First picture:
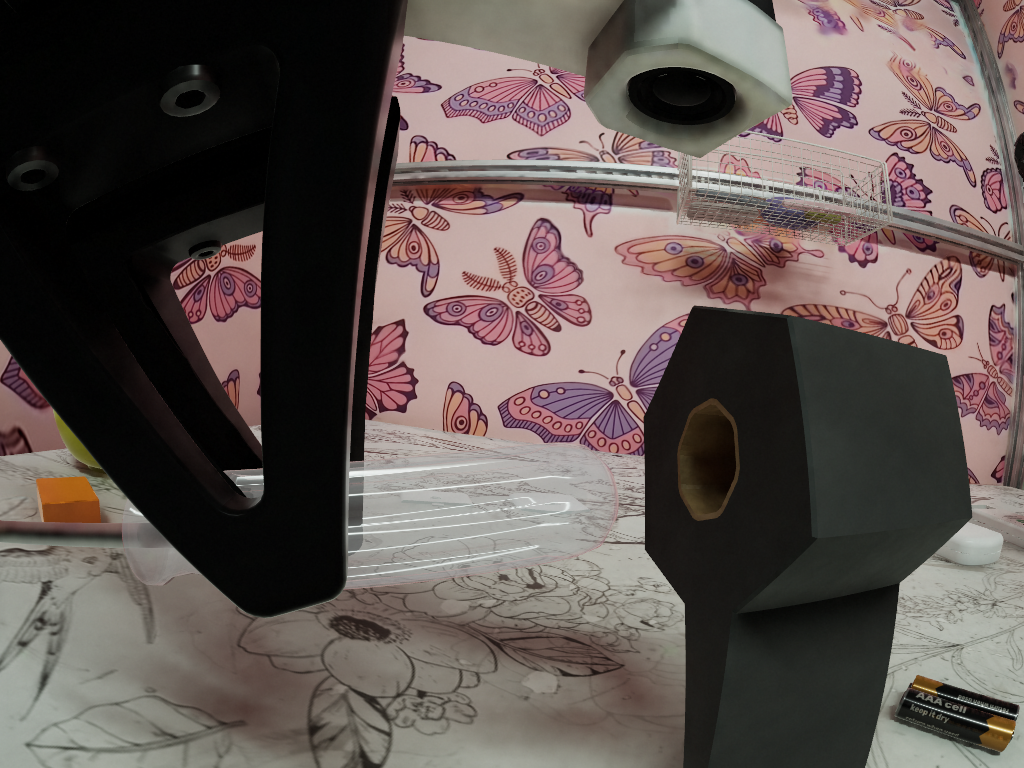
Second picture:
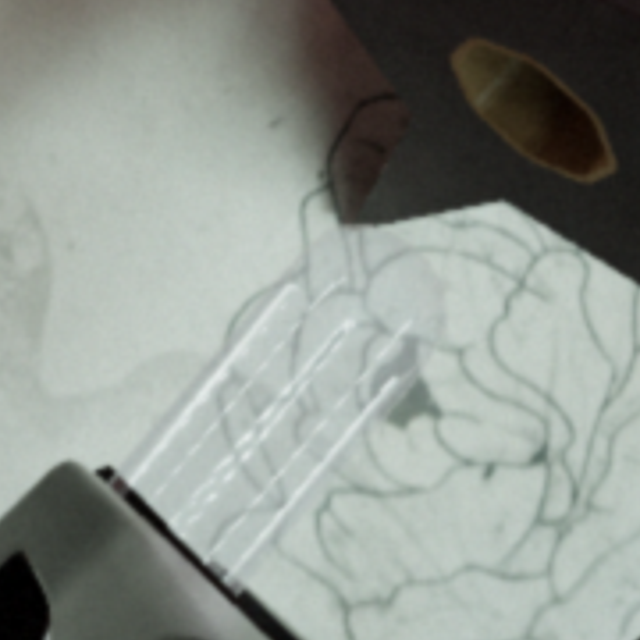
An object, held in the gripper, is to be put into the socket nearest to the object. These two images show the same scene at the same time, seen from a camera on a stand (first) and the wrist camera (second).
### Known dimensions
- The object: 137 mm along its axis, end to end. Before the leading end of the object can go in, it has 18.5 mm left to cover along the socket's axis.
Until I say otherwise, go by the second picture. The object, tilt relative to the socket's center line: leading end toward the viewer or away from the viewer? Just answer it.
Toward

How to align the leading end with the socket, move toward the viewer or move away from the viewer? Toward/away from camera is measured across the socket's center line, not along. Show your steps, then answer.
The second picture: leading end at (412, 248), socket at (530, 112)
The first picture: leading end at (609, 492), socket at (705, 460)
Let g be the gap along the axis, d the offset away from the second picture's camera, and s the offset to the right in the second picture
s ≈ 0.1 mm
In the second picture it looks 19.5 mm out along the axis: 0.91 g + 0.41 d = 19.5
In the first picture it looks 5.9 mm across the axis (down is positive): 0.95 d - 0.32 s = 5.9
Solving: g = 18.6 mm, d = 6.2 mm
Answer: Toward
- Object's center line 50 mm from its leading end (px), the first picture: (284, 531)
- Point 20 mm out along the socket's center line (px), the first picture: (599, 454)
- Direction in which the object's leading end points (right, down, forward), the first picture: [0.97, -0.08, 0.24]
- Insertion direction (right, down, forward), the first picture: [0.99, 0.10, 0.14]
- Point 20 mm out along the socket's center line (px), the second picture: (414, 245)
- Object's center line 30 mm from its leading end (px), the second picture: (233, 461)
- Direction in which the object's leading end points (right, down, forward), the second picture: [0.65, -0.75, 0.08]
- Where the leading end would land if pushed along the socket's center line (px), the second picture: (516, 130)
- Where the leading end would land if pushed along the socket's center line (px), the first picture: (709, 495)

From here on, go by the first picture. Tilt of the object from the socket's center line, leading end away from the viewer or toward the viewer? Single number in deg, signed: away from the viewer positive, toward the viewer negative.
4

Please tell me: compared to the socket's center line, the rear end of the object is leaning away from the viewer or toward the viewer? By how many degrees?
Toward, 4°

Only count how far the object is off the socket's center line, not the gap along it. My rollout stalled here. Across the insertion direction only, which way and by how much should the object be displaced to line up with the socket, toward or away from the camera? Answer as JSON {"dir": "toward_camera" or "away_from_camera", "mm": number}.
{"dir": "away_from_camera", "mm": 1.9}

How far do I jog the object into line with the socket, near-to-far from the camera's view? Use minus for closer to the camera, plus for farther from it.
+1.9 mm
